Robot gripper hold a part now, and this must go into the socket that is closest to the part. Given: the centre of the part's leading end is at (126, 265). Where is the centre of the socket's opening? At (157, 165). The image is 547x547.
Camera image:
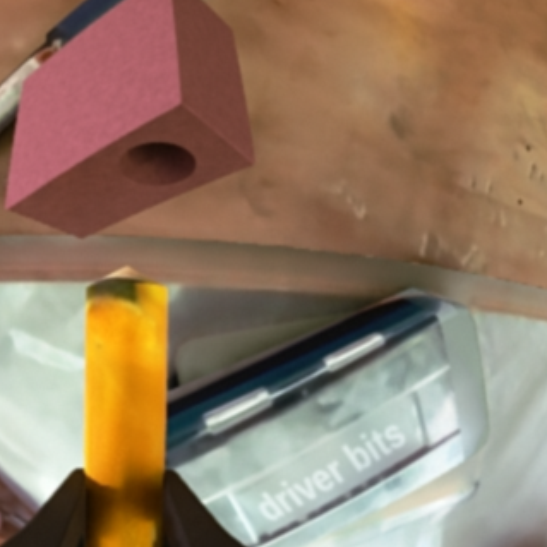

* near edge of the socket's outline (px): (158, 142)
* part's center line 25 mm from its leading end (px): (125, 378)
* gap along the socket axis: 27.6 mm
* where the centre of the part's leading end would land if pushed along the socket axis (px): (127, 165)

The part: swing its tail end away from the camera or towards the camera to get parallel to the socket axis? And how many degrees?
12.9° towards

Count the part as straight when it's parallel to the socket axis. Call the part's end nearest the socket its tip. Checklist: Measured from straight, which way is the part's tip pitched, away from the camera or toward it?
The tip is pitched 12.9° toward the camera.

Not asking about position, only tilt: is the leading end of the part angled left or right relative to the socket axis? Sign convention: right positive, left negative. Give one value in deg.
0.5
